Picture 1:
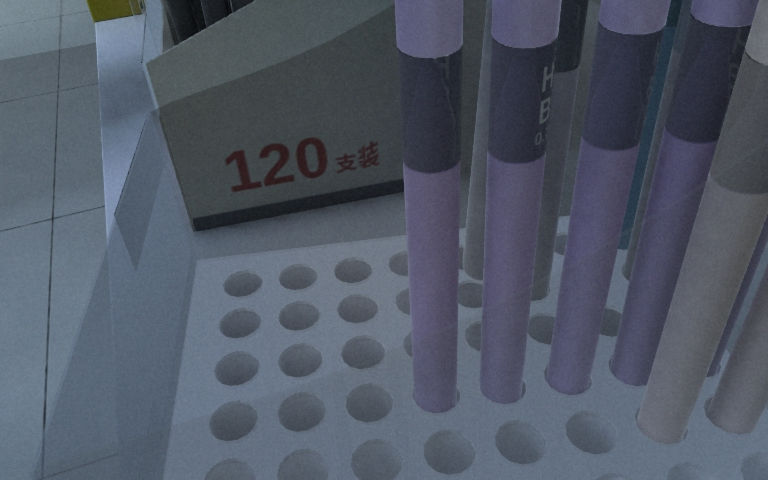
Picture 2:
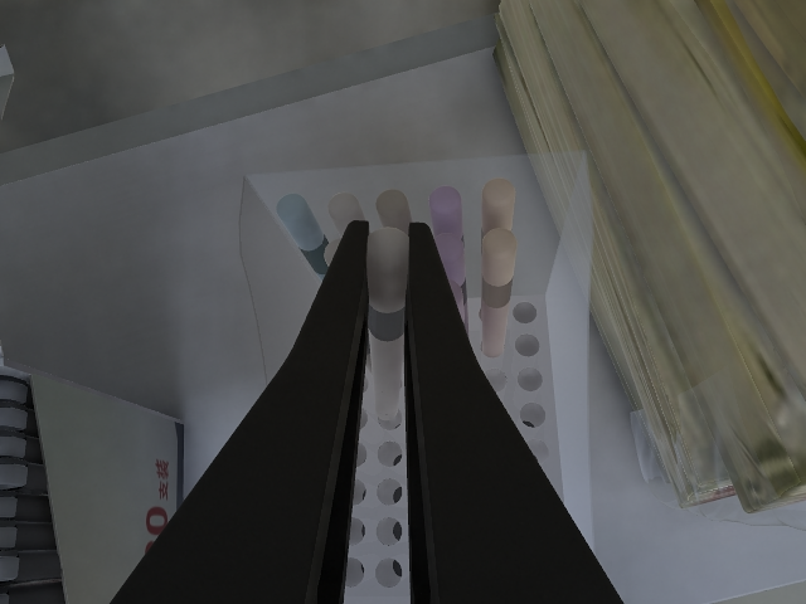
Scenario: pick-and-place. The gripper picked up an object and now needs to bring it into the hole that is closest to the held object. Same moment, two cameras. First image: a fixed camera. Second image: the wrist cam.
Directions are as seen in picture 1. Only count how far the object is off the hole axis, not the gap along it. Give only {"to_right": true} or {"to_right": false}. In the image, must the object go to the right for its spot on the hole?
{"to_right": false}

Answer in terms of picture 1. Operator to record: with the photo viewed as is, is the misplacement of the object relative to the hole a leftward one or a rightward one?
Rightward

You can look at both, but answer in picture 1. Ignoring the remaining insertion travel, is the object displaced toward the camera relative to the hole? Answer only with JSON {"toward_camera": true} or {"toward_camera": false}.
{"toward_camera": false}

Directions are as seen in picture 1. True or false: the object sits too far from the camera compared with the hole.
True

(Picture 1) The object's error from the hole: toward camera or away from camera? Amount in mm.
Away from camera, 0.6 mm.

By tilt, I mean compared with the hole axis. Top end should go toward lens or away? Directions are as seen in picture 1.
away

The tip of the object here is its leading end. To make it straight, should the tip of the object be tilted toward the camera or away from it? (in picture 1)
The tip should be tilted 8° toward the camera.
